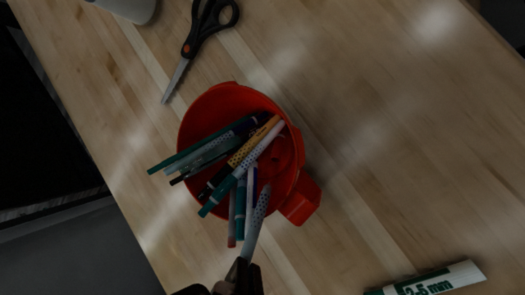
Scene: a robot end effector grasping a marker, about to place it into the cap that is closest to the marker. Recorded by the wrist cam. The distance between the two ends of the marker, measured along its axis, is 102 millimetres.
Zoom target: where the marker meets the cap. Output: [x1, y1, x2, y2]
[230, 120, 330, 220]
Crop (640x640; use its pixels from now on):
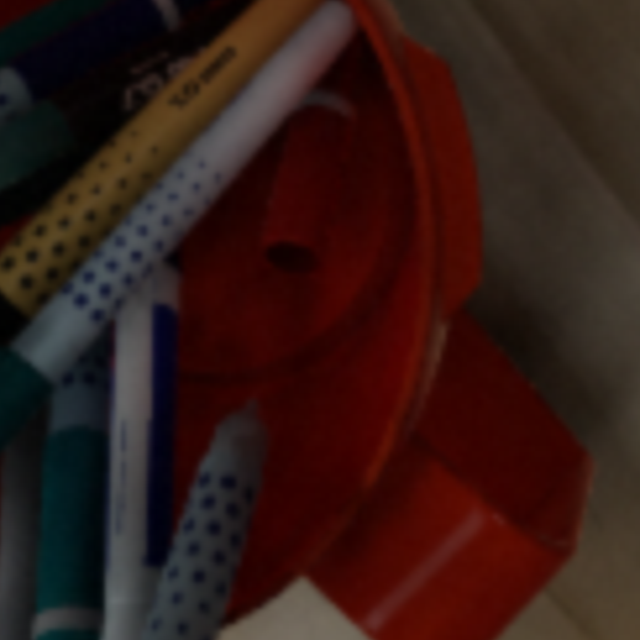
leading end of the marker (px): (255, 397)
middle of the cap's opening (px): (290, 257)
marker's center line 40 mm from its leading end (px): (185, 617)
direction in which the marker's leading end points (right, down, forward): [0.27, -0.64, 0.72]
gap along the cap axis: 0.026 m
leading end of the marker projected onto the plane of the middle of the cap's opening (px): (287, 264)
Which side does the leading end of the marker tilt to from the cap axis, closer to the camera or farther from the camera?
farther
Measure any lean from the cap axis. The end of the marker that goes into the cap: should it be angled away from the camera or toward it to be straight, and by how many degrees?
Toward the camera, 12°
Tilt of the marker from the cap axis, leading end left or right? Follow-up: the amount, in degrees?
right, 3 degrees
